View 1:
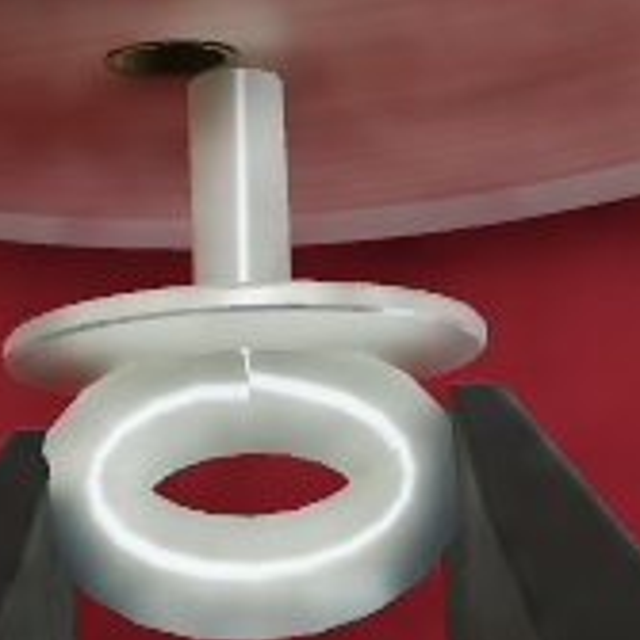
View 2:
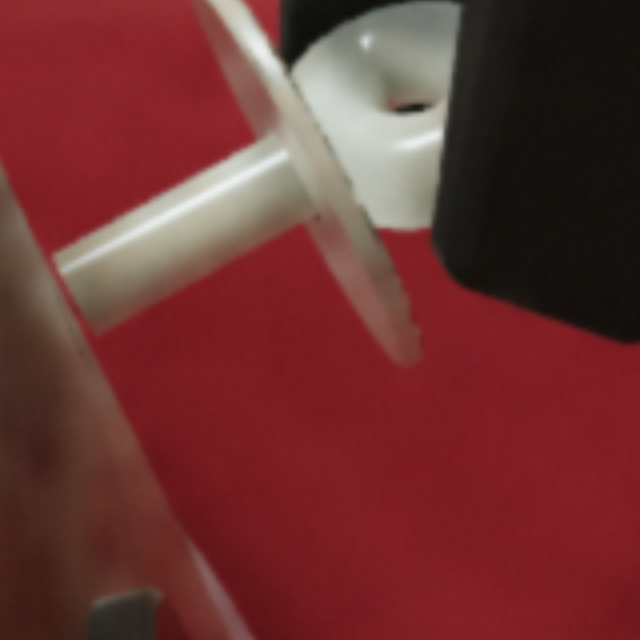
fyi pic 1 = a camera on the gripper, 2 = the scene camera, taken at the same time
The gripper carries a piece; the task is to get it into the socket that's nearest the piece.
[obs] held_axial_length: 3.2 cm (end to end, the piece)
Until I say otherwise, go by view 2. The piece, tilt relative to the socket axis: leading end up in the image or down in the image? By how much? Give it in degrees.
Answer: 4.5° down
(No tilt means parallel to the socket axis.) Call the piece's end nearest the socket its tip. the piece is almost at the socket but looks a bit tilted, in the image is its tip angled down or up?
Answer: its tip is angled down.
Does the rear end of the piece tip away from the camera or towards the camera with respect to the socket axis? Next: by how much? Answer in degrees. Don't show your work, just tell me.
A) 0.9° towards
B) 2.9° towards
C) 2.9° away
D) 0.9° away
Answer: B
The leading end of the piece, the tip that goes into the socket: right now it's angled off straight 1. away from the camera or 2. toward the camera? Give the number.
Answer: 1
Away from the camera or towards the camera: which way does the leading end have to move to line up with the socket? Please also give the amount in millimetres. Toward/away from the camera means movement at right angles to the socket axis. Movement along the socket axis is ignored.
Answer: 4 mm towards
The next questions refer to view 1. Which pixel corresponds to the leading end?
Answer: (234, 83)
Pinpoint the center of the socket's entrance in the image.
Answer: (171, 63)
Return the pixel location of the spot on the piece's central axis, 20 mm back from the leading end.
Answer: (248, 421)
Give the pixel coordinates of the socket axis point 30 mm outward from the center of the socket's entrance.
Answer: (193, 597)
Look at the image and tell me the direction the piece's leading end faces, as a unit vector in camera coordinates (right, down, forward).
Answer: [-0.05, -0.92, 0.40]
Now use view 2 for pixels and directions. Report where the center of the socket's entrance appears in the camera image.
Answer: (57, 299)
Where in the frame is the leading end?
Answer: (74, 295)
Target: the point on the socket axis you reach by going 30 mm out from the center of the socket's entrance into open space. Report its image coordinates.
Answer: (518, 89)
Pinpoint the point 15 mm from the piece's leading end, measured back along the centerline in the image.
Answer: (290, 176)
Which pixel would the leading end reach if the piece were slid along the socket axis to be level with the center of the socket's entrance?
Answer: (60, 302)
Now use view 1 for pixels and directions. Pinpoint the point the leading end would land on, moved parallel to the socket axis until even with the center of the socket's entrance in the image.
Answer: (234, 68)
